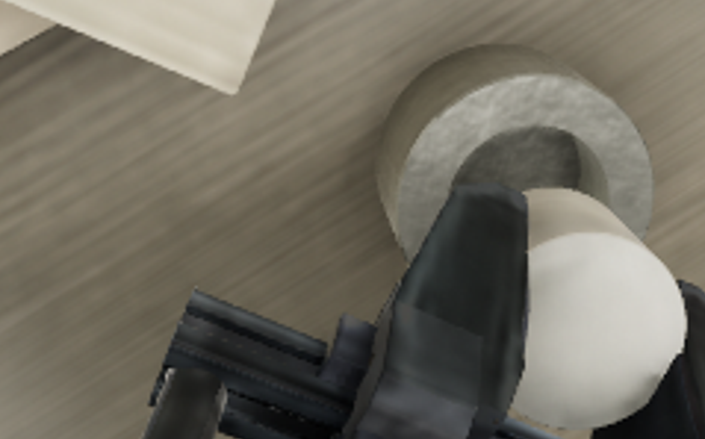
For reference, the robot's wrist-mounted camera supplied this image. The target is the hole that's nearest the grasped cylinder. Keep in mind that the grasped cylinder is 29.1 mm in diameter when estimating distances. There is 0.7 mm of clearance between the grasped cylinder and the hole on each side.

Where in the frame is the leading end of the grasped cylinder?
[546, 273]
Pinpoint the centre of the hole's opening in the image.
[528, 207]
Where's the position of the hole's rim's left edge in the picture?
[445, 214]
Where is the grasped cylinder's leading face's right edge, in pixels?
[633, 268]
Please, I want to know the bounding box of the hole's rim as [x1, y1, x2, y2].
[446, 125, 609, 284]
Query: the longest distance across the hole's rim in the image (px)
169 px
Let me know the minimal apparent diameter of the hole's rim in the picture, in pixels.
153 px
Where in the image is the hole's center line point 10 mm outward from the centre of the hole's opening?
[543, 226]
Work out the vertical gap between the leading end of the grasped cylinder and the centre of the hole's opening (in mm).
20.3 mm
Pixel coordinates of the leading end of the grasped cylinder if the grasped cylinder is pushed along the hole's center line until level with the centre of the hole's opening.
[516, 230]
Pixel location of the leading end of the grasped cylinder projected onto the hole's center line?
[560, 248]
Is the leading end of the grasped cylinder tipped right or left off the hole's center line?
right
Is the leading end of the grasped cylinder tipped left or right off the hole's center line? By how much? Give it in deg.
right, 6°
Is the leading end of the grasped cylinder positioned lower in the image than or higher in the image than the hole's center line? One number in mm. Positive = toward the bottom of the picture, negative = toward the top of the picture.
4.3
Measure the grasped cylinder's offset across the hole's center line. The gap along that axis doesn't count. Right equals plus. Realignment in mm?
2.2 mm
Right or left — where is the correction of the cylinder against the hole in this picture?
Right
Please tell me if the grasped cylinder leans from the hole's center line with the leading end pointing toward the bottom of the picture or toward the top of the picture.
down
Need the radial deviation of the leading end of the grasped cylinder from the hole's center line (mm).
4.8 mm
